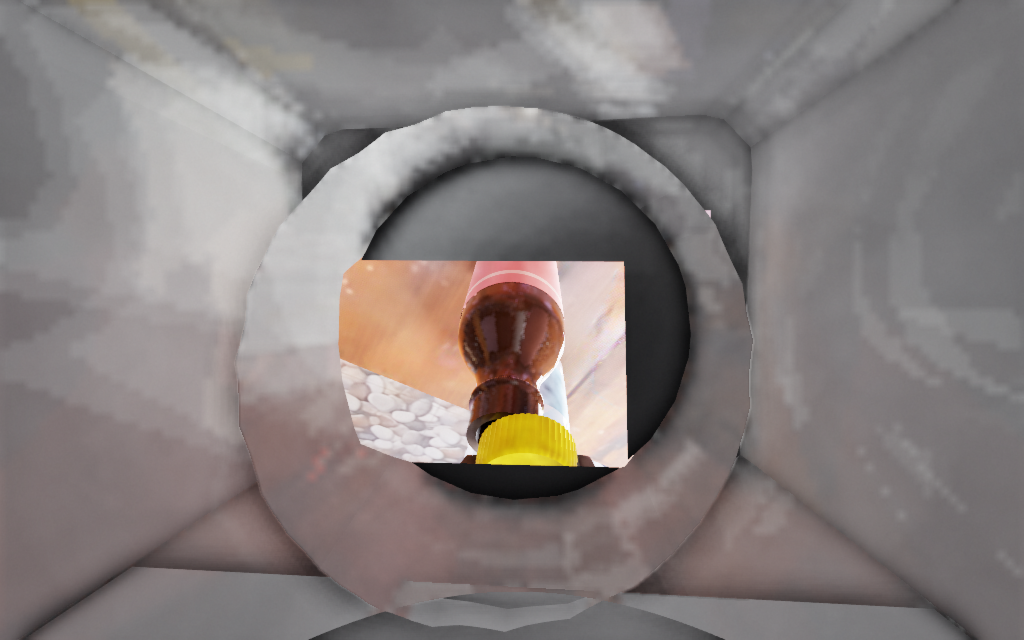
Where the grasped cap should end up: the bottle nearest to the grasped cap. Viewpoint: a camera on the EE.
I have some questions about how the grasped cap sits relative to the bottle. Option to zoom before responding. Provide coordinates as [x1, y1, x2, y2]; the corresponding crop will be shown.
[400, 340, 600, 540]
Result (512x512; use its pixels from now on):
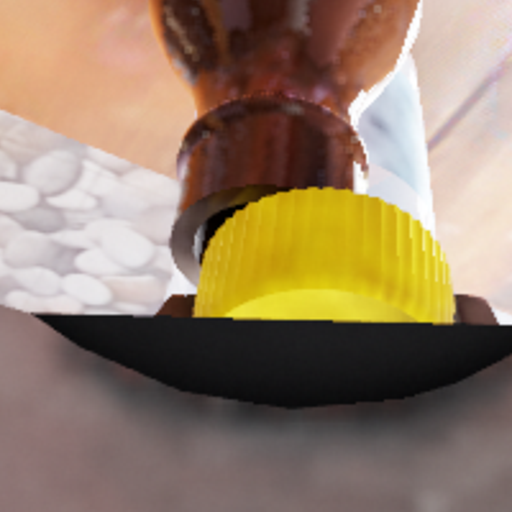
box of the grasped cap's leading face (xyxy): [201, 187, 450, 364]
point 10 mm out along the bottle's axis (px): (261, 320)
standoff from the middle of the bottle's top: 4.4 mm
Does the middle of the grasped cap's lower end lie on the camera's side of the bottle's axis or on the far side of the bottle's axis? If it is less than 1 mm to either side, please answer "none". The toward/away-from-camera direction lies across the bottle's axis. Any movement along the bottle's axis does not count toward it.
none
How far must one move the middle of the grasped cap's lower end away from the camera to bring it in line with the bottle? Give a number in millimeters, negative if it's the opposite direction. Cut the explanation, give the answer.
0.4
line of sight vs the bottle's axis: 52°
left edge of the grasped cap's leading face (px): (201, 273)
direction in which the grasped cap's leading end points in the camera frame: [0.06, -0.47, 0.88]
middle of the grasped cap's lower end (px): (325, 281)
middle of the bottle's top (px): (266, 251)
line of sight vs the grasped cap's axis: 48°
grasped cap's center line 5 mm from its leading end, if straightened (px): (325, 316)
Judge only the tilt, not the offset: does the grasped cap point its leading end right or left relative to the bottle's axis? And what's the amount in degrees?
right, 1°
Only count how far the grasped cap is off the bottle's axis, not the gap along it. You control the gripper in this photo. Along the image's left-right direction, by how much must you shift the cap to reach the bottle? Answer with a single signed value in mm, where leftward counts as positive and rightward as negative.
+7.6 mm
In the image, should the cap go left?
Yes
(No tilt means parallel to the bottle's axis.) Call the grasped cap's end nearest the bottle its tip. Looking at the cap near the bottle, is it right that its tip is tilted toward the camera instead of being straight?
No
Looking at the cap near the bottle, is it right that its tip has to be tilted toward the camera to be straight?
Yes
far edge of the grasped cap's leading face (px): (320, 364)
